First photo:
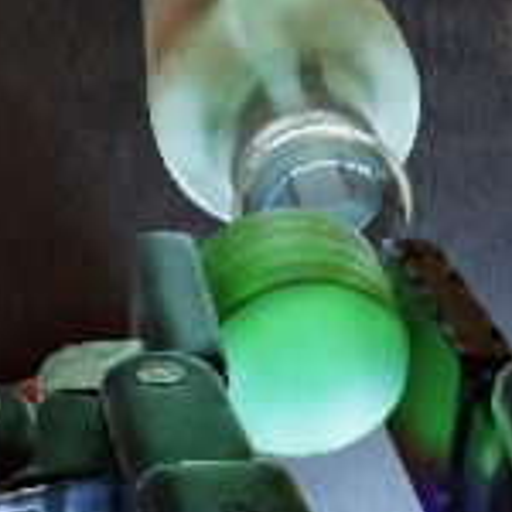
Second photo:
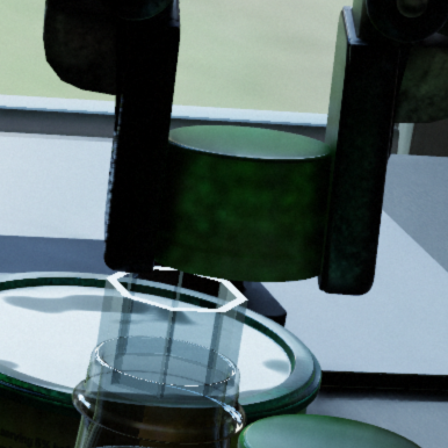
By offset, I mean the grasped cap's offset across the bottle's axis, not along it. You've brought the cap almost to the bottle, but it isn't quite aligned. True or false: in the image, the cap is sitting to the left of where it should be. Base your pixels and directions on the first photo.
True

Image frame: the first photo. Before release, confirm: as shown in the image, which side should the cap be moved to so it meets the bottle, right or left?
Right

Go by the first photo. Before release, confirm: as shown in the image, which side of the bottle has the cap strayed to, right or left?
Left

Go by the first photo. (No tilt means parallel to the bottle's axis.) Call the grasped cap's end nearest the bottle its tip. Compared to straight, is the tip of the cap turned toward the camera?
Yes

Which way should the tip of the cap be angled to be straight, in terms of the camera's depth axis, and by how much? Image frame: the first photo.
Away from the camera, 6°

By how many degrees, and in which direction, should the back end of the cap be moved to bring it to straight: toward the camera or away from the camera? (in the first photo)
6°, toward the camera
